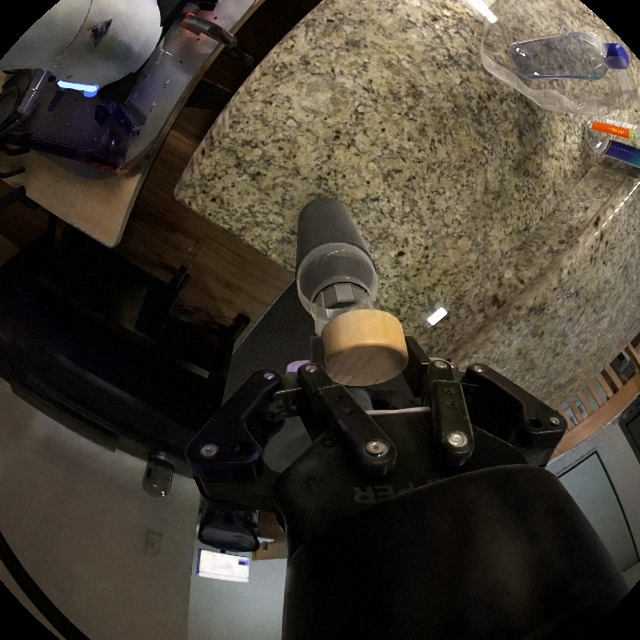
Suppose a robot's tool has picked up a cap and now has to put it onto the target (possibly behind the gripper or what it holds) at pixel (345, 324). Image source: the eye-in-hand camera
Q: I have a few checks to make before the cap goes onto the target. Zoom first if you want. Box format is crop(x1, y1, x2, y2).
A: crop(270, 250, 450, 430)
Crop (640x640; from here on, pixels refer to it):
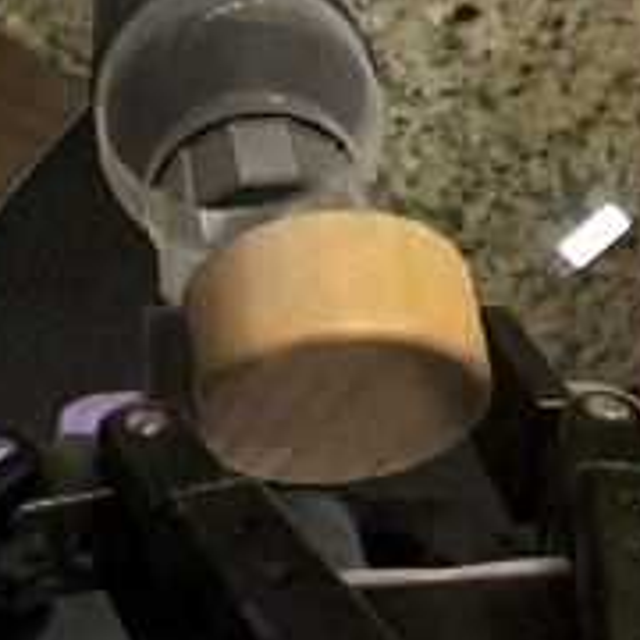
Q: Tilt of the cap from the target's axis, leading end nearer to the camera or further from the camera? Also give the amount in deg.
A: 13° nearer
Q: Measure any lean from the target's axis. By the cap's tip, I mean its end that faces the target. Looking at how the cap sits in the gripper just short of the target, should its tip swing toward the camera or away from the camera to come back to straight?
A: Its tip should swing 13° away from the camera.
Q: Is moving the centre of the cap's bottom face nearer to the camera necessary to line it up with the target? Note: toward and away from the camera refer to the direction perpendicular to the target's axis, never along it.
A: No
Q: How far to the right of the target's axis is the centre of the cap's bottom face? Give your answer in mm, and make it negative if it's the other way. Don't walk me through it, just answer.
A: 8.8
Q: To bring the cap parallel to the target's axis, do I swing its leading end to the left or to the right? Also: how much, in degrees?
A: 5° left
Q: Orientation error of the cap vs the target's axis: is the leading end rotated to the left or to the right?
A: Right
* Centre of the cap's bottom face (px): [325, 301]
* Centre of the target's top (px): [268, 265]
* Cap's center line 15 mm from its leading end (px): [335, 377]
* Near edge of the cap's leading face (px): [305, 209]
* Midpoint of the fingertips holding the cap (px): [322, 353]
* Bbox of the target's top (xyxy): [159, 174, 376, 345]
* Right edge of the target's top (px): [376, 240]
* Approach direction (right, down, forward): [-0.05, -0.61, 0.79]
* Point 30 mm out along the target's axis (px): [289, 374]
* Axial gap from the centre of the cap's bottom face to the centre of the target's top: 23.8 mm
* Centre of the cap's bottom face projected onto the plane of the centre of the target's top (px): [305, 219]
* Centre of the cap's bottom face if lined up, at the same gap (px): [284, 349]
